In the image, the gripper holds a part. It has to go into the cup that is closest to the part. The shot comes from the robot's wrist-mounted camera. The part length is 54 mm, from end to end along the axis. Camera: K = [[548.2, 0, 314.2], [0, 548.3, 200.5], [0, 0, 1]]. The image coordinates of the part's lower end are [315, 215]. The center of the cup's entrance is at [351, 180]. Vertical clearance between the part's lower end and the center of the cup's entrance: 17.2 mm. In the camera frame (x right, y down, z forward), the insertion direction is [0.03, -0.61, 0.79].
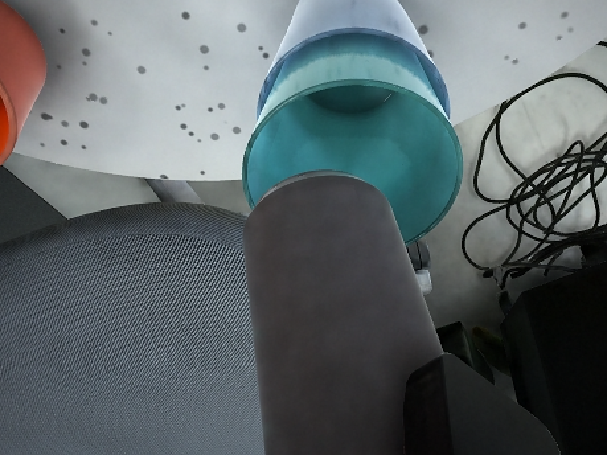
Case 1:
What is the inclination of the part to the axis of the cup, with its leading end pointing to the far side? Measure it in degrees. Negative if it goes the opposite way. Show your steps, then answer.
If it were straight, the part would be seen about 39° from end-on
It's seen about 49° from end-on
Its back end leans 49 - 39 = 10° to the far side, so its leading end points to the near side
=> -10

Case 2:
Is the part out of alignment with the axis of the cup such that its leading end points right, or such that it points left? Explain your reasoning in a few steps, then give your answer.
Leading end at [315, 215]
30 mm back along its center line: [348, 362]
If it were straight, that would be at [309, 346]
The difference has a component of 39.0 px right
At about 6.76 px/mm, that's 39.0 / 6.76 = 5.8 mm
Its back end leans asin(5.8 / 30) = 11° that way, so its leading end points left
=> left

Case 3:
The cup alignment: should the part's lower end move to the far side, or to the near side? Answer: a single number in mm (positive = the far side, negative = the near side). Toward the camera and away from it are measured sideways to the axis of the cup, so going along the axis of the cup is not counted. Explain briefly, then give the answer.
Leading end at [315, 215], cup at [351, 180]
Gap along the axis ≈ 17.2 mm
Pushed straight in, it lands at [317, 164]
Its miss has a component of 16.7 px to the near side
Scale that way ≈ 3.83 px/mm
Offset = 16.7 / 3.83 = 4.4 mm
=> +4.4
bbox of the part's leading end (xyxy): [248, 166, 379, 256]
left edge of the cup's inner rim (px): [247, 181]
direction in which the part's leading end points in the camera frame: [-0.17, -0.72, 0.67]
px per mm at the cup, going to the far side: 3.7
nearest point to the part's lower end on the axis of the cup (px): [354, 233]
